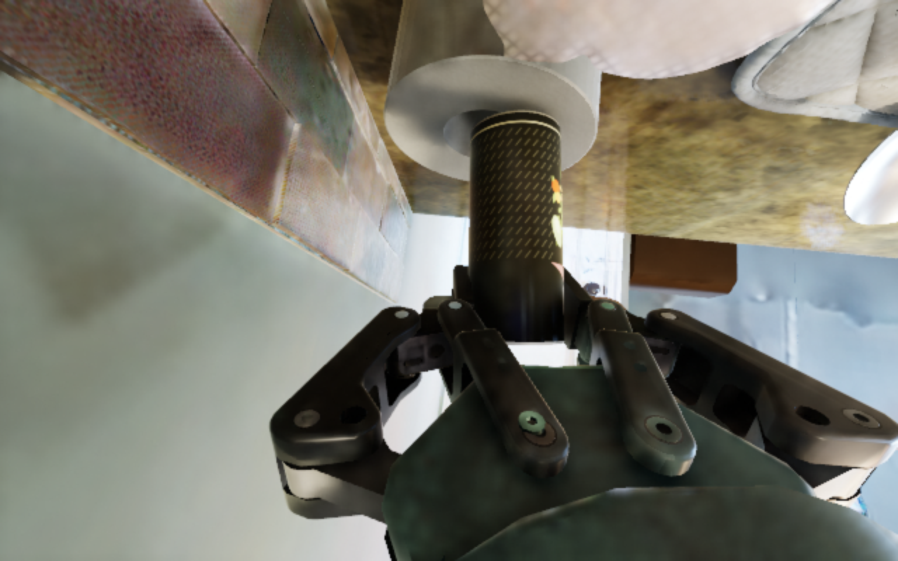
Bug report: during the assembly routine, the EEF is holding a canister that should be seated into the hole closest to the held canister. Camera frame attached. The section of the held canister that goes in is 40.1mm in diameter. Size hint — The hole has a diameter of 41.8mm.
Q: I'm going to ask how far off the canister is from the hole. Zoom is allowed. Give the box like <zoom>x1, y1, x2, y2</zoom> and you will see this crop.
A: <zoom>310, 0, 730, 420</zoom>
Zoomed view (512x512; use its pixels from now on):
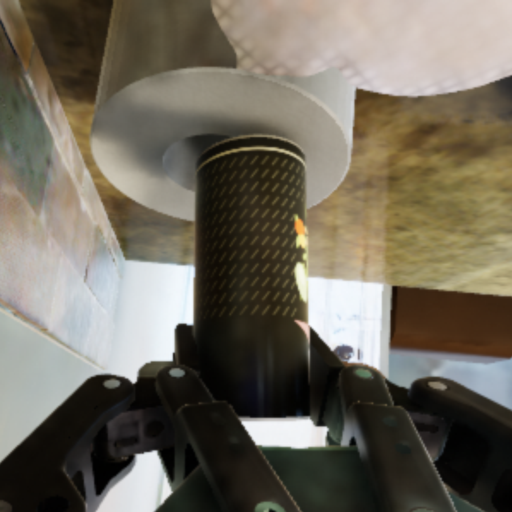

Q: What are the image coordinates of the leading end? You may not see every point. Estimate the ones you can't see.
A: (249, 164)

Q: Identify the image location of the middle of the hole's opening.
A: (215, 168)

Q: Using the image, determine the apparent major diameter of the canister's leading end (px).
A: 110 px

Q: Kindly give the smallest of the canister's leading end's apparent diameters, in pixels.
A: 55 px

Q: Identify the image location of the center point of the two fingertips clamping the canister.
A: (240, 346)

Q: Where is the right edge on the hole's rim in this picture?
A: (269, 172)

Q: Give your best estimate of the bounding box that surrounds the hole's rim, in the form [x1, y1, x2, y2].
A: [162, 134, 269, 196]

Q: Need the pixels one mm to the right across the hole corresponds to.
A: 2.6

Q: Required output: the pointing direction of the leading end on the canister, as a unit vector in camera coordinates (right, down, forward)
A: [0.01, -0.99, 0.11]

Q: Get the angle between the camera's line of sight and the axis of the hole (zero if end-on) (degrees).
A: 58.0 degrees

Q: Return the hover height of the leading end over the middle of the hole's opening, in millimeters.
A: 2.9 mm

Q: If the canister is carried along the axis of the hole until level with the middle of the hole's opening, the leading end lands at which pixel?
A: (249, 157)

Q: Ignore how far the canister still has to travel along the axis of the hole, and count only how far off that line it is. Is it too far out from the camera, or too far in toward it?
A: Too far in toward the camera, 8.9 mm.

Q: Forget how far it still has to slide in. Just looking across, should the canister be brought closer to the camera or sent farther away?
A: farther away

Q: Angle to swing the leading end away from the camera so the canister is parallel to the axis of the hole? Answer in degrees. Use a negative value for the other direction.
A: 4.3
